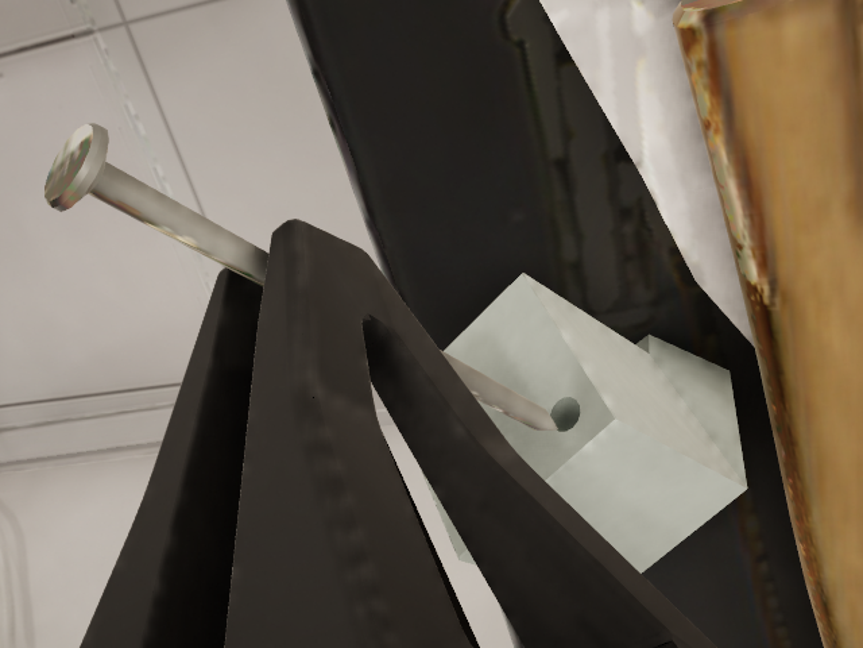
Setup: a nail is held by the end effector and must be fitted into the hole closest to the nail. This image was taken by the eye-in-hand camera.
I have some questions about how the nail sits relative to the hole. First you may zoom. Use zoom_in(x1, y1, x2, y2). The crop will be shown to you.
zoom_in(410, 310, 630, 530)
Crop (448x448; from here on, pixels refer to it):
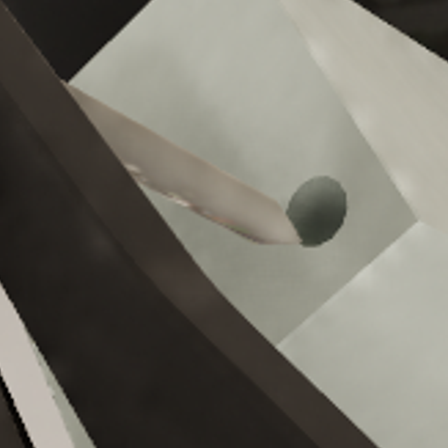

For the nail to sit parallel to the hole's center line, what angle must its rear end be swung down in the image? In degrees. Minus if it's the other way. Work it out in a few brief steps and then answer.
Leading end at (297, 240)
20 mm back along its center line: (142, 155)
If it were straight, that would be at (139, 164)
The difference has a component of 9.1 px up in the image
At about 13.56 px/mm, that's 9.1 / 13.56 = 0.7 mm
Its rear end leans asin(0.7 / 20) = 2° that way, so its leading end points down in the image
Answer: +2

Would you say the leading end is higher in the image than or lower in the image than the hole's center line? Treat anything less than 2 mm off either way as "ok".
lower

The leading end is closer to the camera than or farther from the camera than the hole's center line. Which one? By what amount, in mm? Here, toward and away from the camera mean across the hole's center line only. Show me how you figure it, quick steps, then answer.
Leading end at (297, 240), hole at (316, 211)
Gap along the axis ≈ 3.8 mm
Pushed straight in, it lands at (324, 253)
Its miss has a component of 25.6 px closer to the camera
Scale that way ≈ 9.54 px/mm
Offset = 25.6 / 9.54 = 2.7 mm
Answer: 2.7 mm closer
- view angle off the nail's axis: 40°
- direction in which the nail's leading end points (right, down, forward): [0.66, 0.39, 0.64]
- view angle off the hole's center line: 40°
